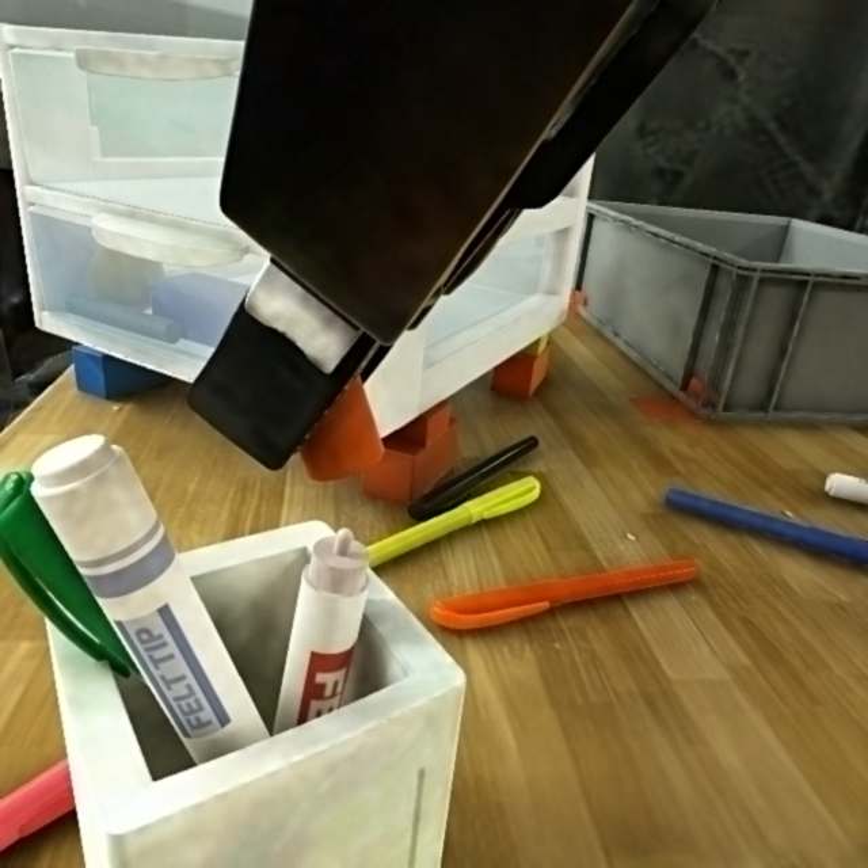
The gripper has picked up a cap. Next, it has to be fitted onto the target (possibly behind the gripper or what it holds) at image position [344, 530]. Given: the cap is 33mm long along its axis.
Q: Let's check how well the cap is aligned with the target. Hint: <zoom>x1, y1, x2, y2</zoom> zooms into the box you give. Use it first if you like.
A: <zoom>280, 370, 450, 540</zoom>
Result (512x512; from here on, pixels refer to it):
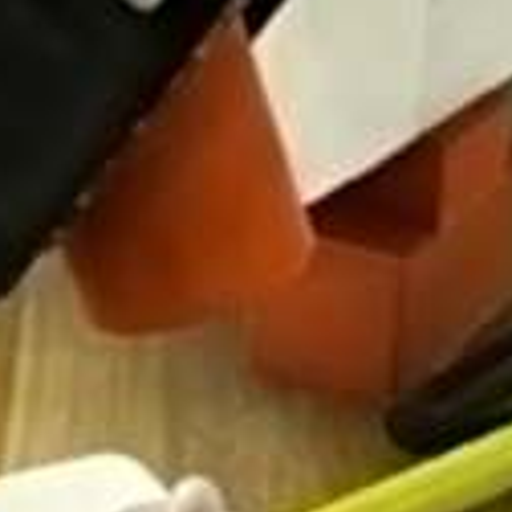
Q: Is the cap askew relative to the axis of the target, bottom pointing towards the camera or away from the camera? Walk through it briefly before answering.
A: If it were straight, the cap would be seen about 63° from end-on
It's seen about 70° from end-on
Its top leans 70 - 63 = 7° away from the camera, so its bottom points towards the camera
So: Towards
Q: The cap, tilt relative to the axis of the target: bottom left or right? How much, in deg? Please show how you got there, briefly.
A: Bottom at (200, 279)
10 mm back along its center line: (151, 139)
If it were straight, that would be at (205, 138)
The difference has a component of 54.5 px left
At about 15.79 px/mm, that's 54.5 / 15.79 = 3.5 mm
Its top leans asin(3.5 / 10) = 20° that way, so its bottom points right
So: Right, 20°
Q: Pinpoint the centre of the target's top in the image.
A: (196, 483)
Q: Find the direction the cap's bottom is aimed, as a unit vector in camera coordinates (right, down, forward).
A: [0.27, 0.90, 0.34]
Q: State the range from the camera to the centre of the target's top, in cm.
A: 14.7 cm
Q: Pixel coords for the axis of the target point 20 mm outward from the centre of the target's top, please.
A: (207, 219)
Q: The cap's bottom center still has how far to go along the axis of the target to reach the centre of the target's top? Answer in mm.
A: 15.8 mm
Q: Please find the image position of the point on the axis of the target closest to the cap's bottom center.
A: (204, 278)
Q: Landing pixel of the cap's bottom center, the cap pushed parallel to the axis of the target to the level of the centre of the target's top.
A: (191, 485)
